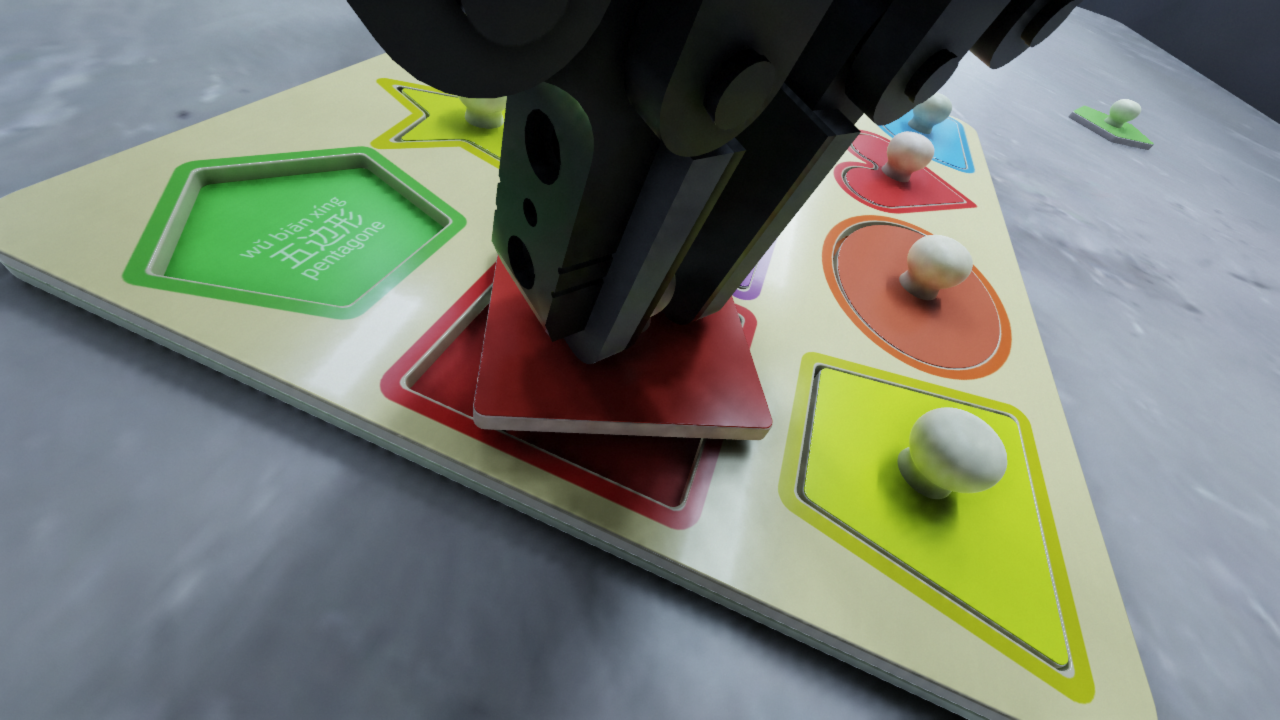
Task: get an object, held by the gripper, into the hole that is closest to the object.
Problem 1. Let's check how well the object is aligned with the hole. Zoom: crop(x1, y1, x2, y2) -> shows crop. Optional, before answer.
crop(230, 0, 950, 720)
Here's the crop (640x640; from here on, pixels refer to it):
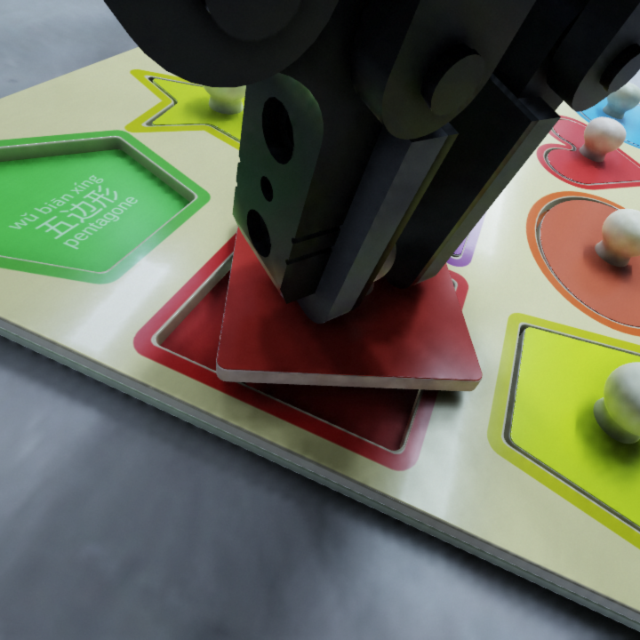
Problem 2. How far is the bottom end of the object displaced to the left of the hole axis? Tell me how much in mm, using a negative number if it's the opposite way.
-2.8
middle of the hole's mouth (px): (327, 307)
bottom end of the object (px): (346, 293)
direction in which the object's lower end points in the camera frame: [-0.21, 0.66, 0.72]
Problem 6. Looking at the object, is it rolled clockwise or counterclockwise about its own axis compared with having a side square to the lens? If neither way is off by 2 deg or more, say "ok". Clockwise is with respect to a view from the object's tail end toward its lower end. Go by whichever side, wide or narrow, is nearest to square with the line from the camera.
counterclockwise
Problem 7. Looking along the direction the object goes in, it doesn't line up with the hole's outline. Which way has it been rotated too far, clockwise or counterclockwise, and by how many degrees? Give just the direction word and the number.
counterclockwise 25
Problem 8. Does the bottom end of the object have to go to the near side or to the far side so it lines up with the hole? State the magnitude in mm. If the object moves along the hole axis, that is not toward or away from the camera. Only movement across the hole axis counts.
near side, 2.7 mm
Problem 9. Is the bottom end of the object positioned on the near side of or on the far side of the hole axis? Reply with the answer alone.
far side
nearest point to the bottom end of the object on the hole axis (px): (329, 299)
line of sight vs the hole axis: 42 deg
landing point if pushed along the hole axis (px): (344, 300)
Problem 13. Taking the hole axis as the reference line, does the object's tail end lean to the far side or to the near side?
far side
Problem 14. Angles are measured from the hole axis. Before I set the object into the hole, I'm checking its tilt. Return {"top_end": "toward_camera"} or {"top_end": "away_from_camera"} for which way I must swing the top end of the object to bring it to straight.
{"top_end": "toward_camera"}
